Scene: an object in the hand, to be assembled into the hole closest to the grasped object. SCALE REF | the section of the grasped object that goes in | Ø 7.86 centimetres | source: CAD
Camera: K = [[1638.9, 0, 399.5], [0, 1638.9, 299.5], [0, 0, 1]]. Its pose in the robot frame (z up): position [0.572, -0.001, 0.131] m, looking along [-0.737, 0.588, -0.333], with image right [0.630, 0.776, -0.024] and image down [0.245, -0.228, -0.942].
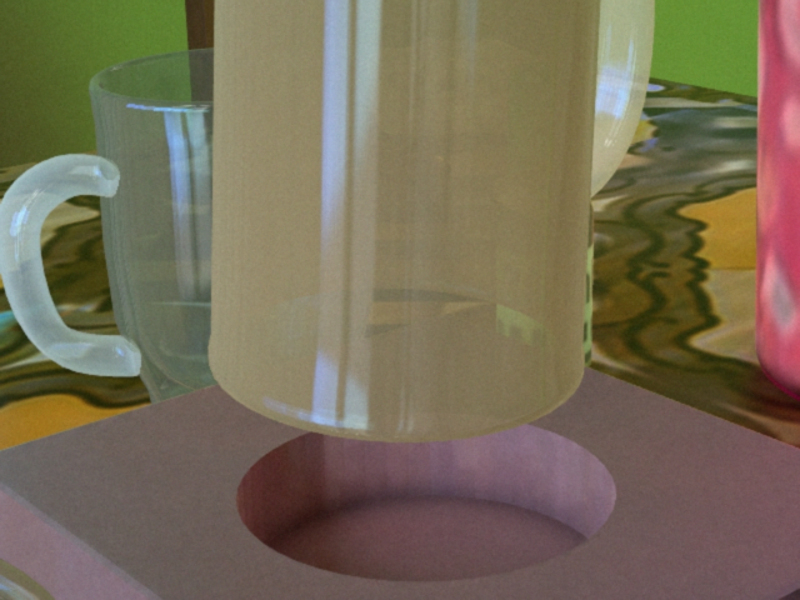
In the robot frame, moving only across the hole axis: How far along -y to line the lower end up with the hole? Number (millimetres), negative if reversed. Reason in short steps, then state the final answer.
Move right ≈ 5.6 mm, along [0.63, 0.78, 0.00]
Move farther from the camera ≈ -3.7 mm, along [-0.78, 0.63, 0.00]
y: 5.6 × 0.78 + -3.7 × 0.63 = 2.0 mm
Answer: -2.0

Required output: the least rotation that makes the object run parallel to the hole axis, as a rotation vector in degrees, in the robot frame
[0, -5, 0]

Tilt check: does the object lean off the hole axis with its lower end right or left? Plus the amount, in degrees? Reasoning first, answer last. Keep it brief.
Lower end at (396, 357)
50 mm back along its center line: (403, 129)
If it were straight, that would be at (390, 125)
The difference has a component of 13.2 px right
At about 5.0 px/mm, that's 13.2 / 5.0 = 2.6 mm
Its tail end leans asin(2.6 / 50) = 3° that way, so its lower end points left
Answer: 3° left

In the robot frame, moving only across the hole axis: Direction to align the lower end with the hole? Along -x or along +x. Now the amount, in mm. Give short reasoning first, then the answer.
Move right ≈ 5.6 mm, along [0.63, 0.78, 0.00]
Move farther from the camera ≈ -3.7 mm, along [-0.78, 0.63, 0.00]
x: 5.6 × 0.63 + -3.7 × -0.78 = 6.4 mm
Answer: 6.4 mm +x

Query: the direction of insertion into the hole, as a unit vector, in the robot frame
[0.00, 0.00, -1.00]

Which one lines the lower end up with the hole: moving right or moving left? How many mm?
5.6 mm right

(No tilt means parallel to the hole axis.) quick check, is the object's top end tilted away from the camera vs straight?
no

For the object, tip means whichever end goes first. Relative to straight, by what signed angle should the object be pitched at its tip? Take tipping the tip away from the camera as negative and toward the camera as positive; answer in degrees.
+3°

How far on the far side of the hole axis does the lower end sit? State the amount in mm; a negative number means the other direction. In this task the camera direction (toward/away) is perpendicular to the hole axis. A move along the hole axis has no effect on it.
+3.7

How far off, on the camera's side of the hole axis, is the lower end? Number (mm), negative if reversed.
-3.7

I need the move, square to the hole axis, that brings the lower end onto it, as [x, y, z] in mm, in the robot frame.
[6.4, 2.0, 0.0]

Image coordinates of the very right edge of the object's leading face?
(582, 362)

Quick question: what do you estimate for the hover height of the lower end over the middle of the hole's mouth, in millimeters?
28.8

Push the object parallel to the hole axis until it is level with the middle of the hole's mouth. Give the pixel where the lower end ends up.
(399, 481)

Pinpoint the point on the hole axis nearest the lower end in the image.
(423, 363)
